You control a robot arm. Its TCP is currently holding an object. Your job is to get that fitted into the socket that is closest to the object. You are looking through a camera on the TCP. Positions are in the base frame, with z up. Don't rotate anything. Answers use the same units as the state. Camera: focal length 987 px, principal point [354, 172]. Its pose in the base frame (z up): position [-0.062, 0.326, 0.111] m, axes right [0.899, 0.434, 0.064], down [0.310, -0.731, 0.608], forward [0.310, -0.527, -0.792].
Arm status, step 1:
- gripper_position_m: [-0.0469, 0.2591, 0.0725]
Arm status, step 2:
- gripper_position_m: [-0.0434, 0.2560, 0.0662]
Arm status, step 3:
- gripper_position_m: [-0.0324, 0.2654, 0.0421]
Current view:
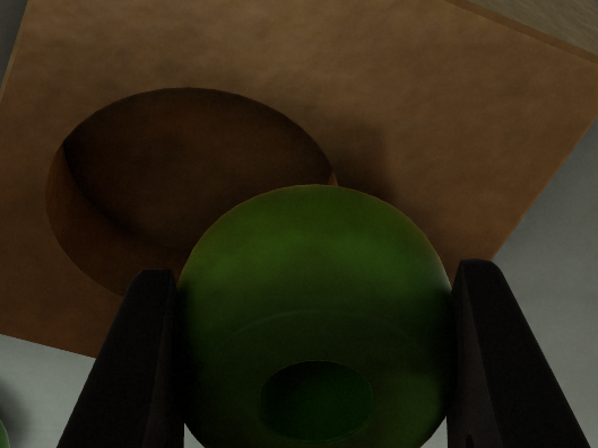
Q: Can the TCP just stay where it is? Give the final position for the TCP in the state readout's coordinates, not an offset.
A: [-0.0324, 0.2654, 0.0421]
